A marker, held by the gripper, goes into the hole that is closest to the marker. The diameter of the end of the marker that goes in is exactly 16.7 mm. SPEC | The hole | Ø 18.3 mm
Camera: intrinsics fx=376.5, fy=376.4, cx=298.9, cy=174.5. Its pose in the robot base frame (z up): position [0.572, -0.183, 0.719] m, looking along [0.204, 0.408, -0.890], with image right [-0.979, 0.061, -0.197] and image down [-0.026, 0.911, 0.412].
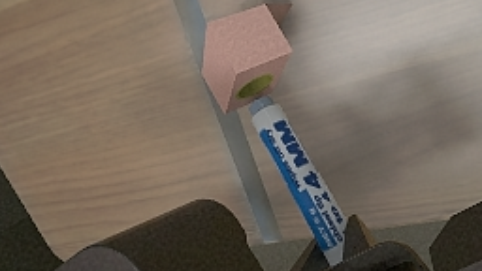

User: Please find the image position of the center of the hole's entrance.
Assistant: [254, 87]
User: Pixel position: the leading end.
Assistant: [256, 97]
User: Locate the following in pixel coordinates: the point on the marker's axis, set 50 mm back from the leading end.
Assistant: [304, 181]
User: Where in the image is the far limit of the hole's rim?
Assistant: [257, 92]
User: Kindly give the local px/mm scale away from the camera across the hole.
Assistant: 0.7
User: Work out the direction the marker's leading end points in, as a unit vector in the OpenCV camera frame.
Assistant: [-0.49, -0.86, 0.15]
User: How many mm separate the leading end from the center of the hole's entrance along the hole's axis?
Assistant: 1.5 mm
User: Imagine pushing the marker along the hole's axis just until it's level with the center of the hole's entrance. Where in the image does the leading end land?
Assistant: [255, 95]
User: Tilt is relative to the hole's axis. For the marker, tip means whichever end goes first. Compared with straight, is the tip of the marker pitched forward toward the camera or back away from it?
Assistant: The tip is pitched back away from the camera.
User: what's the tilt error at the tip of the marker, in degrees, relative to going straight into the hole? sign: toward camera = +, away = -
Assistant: -5°
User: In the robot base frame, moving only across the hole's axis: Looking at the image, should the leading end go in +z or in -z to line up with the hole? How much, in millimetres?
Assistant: +z, 9.4 mm
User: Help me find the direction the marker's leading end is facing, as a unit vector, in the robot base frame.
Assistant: [0.53, -0.75, -0.39]
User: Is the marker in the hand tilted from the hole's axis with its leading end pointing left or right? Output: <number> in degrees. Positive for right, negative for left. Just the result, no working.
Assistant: 1
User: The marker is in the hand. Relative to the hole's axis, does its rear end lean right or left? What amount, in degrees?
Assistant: left, 1°
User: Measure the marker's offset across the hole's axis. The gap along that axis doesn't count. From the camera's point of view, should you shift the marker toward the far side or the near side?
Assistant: The near side
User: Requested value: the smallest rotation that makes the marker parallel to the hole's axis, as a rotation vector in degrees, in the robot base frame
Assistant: [-4, -2, -1]
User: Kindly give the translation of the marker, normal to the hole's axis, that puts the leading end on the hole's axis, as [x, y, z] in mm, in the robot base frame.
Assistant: [-3.3, -6.0, 9.4]
